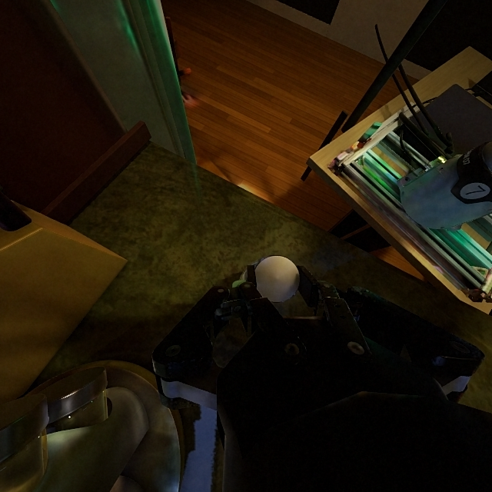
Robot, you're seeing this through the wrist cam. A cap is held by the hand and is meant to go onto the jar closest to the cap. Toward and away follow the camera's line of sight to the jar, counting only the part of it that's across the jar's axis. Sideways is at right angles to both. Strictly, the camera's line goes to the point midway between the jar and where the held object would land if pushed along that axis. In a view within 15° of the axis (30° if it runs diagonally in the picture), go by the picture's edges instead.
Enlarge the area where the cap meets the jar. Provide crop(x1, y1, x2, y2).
crop(210, 220, 310, 320)
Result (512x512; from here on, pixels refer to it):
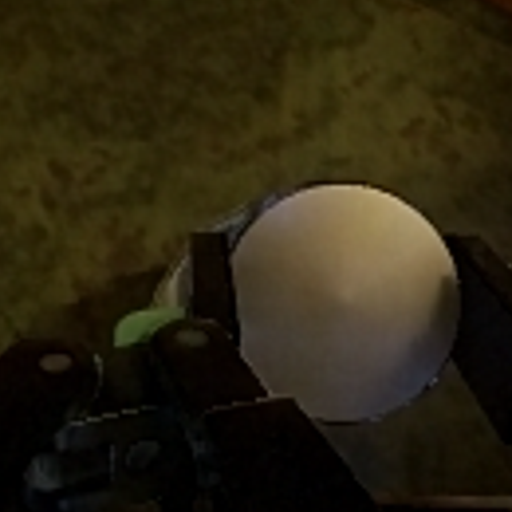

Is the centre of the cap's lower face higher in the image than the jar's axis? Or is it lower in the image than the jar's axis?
lower

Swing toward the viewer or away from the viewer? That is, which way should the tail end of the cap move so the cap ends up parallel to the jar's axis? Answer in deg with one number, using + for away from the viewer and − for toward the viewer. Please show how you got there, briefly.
Leading end at [329, 294]
10 mm back along its center line: [339, 300]
If it were straight, that would be at [344, 288]
The difference has a component of 9.8 px toward the viewer
At about 5.25 px/mm, that's 9.8 / 5.25 = 1.9 mm
Its tail end leans asin(1.9 / 10) = 11° that way, so its leading end points away from the viewer
Final answer: +11

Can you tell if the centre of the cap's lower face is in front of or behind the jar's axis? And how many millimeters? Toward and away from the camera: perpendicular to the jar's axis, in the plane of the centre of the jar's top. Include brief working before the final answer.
Leading end at [329, 294], jar at [277, 292]
Gap along the axis ≈ 7.1 mm
Pushed straight on, it lands at [320, 298]
Its miss has a component of 35.9 px away from the viewer
Scale that way ≈ 4.8 px/mm
Offset = 35.9 / 4.8 = 7.5 mm
Final answer: behind, 7.5 mm
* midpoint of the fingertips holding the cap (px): [326, 274]
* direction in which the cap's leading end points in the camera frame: [0.00, 0.09, 1.00]
